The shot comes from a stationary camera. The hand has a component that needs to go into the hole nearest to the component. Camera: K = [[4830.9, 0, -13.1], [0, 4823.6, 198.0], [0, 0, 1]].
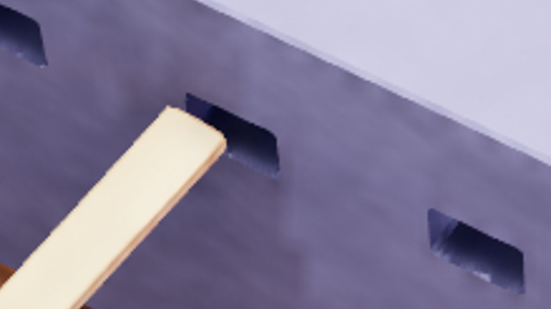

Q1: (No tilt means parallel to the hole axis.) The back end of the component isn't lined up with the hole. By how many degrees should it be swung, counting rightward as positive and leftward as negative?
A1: +6°
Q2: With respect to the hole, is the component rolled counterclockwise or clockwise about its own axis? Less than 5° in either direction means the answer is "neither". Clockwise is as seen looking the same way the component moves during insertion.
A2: clockwise
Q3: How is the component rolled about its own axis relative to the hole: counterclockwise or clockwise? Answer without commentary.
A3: clockwise
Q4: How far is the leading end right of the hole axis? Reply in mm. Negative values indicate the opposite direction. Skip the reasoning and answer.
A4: -3.8
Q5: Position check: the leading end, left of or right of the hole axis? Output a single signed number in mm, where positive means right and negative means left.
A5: -3.8
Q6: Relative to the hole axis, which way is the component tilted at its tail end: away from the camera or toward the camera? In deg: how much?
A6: 11° away
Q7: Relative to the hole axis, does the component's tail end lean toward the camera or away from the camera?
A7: away
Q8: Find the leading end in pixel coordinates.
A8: x=202, y=123
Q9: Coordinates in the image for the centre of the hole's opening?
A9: x=232, y=136
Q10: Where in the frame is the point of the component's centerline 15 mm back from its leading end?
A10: x=117, y=217
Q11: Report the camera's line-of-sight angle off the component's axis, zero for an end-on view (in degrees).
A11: 76
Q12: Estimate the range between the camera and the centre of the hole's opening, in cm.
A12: 56.2 cm
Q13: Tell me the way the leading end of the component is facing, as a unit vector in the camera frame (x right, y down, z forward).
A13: [0.66, -0.73, 0.20]
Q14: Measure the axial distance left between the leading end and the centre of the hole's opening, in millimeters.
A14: 2.1
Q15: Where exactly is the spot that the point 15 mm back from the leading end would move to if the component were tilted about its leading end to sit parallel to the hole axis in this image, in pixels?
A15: x=133, y=220
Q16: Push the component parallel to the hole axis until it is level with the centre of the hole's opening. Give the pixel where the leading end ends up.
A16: x=211, y=110
